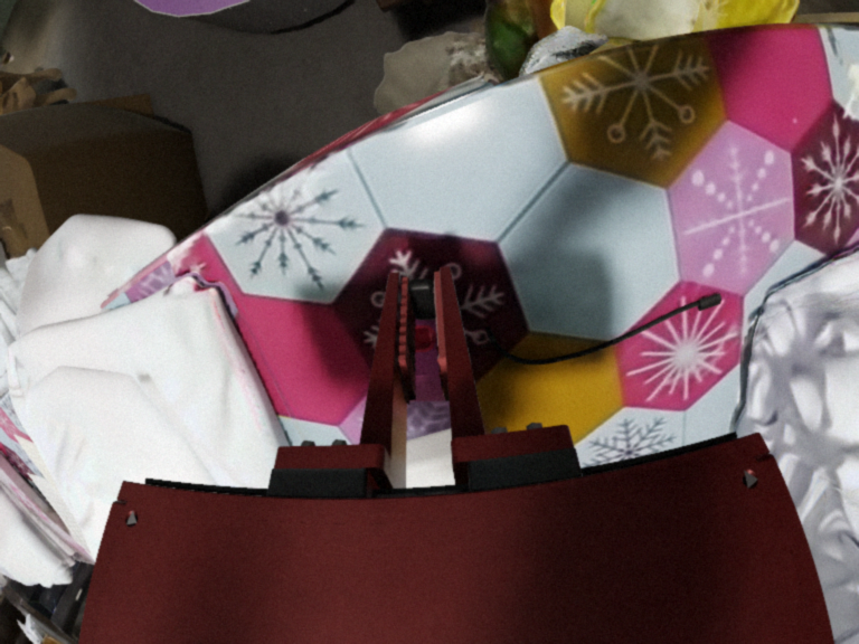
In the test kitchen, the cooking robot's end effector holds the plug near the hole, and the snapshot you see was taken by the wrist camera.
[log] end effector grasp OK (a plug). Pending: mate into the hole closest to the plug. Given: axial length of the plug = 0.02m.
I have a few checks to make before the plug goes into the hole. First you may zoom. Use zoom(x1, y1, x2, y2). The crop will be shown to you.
zoom(370, 270, 490, 390)
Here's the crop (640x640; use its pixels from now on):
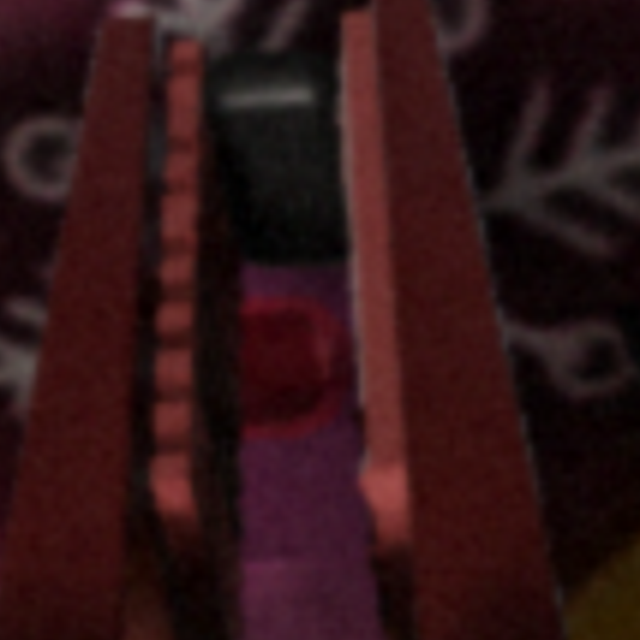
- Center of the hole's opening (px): (238, 368)
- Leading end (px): (302, 249)
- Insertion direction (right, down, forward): [0.22, 0.56, 0.80]
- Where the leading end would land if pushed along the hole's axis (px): (333, 326)
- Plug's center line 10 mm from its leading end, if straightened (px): (270, 169)
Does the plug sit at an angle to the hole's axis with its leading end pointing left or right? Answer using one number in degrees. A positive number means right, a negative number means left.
-7
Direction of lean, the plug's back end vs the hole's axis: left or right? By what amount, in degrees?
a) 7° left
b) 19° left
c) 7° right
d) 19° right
c
